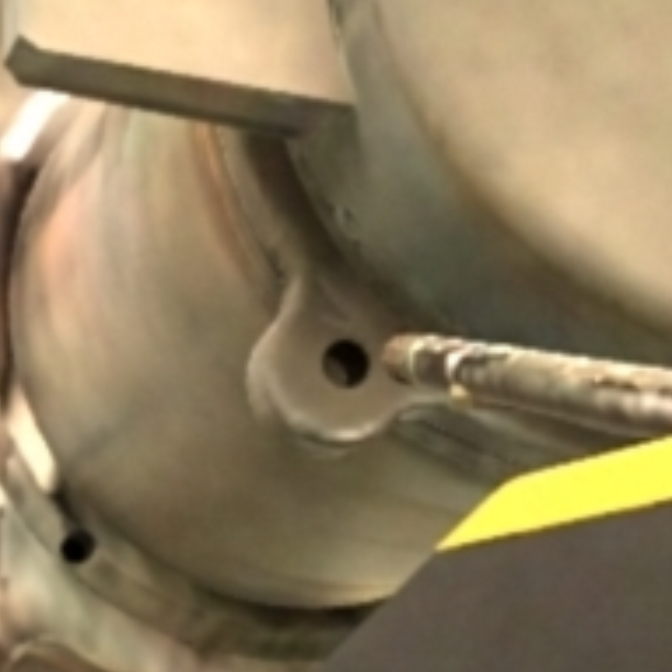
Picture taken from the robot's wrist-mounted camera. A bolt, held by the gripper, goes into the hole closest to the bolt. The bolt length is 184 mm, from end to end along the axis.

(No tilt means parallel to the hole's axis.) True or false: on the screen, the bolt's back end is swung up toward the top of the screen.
False
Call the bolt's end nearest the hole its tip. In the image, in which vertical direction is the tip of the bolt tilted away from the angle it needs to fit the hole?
Up
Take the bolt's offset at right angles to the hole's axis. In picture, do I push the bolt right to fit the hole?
Yes
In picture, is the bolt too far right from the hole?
No
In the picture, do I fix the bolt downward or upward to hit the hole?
Fix it upward in the picture.
